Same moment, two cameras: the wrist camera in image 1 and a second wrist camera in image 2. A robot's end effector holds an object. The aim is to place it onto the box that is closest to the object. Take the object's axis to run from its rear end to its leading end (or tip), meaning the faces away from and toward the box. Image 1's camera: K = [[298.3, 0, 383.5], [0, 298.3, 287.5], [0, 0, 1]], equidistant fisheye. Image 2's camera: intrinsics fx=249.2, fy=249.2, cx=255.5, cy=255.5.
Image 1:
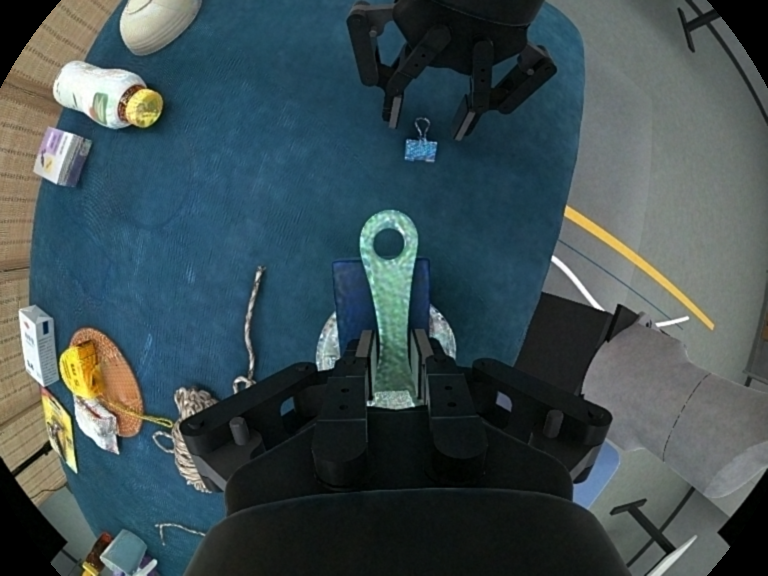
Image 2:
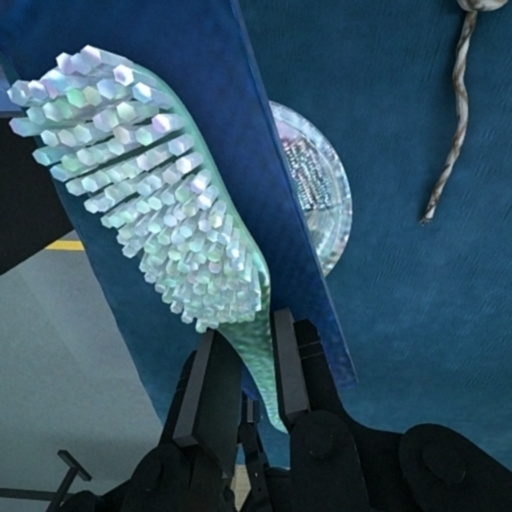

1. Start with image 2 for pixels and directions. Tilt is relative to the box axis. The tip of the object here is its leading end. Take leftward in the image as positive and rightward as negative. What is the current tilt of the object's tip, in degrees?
2°
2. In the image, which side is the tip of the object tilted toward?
Left
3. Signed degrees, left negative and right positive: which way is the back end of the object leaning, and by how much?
+2°
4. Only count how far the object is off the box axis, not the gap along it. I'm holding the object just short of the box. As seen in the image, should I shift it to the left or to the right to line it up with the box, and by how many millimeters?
To the left, 7.8 mm
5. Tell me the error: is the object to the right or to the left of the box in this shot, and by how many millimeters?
To the right, 7.8 millimeters
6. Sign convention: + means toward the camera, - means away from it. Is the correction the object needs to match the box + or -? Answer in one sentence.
The correction is +.
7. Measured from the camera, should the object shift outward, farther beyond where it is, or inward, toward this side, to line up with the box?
Inward
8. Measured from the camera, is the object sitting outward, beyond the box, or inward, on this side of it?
Outward
